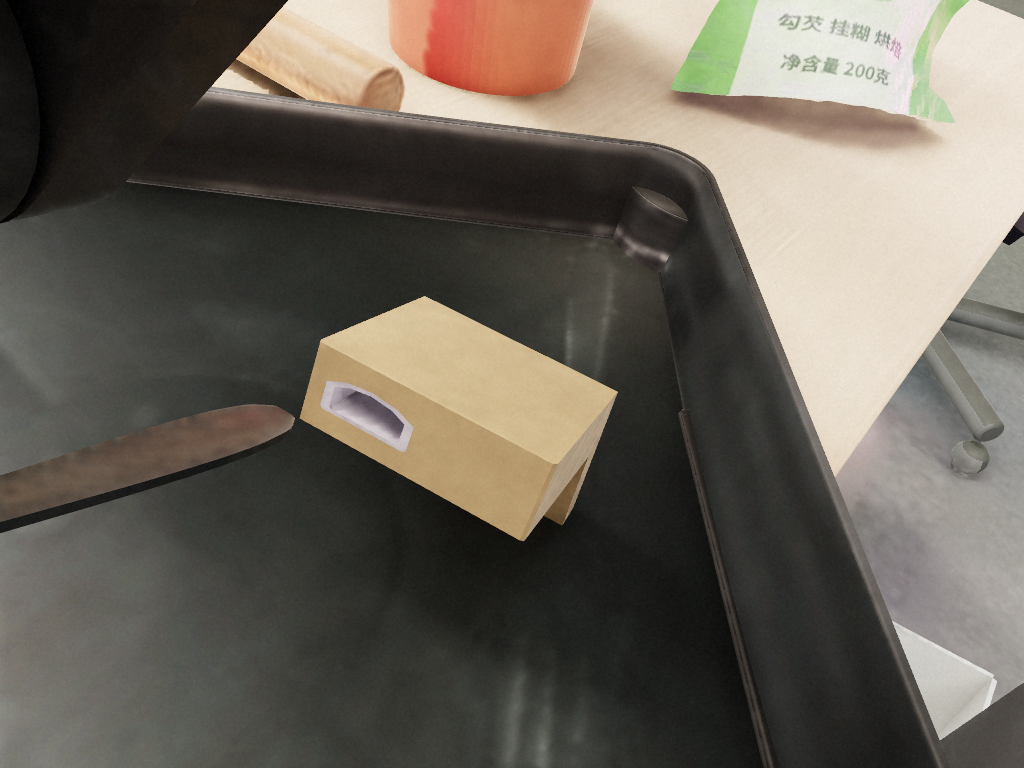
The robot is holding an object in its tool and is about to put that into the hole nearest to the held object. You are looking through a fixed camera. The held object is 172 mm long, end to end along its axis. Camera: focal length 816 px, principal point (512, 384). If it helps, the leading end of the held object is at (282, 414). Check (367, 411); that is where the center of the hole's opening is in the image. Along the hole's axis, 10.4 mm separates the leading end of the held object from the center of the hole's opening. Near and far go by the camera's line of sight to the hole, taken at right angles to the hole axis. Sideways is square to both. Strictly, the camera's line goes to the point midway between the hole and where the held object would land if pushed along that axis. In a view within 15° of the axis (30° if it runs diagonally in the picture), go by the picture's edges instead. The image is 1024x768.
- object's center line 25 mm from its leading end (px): (183, 444)
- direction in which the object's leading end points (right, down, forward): [0.30, -0.13, 0.95]
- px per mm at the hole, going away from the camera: 4.6
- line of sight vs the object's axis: 34 deg
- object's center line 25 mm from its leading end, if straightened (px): (175, 470)
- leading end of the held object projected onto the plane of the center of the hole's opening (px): (317, 396)

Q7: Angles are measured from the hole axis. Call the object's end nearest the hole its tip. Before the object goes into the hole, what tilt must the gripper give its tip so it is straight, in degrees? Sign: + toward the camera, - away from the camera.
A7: +8°

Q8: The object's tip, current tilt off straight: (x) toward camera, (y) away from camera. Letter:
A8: y

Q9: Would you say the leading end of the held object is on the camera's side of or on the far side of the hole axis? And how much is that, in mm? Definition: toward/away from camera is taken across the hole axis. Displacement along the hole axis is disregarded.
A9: 7.9 mm to the far side

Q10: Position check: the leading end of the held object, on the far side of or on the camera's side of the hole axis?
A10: far side

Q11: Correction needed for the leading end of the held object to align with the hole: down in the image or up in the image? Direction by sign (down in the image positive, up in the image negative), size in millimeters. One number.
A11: 6.8
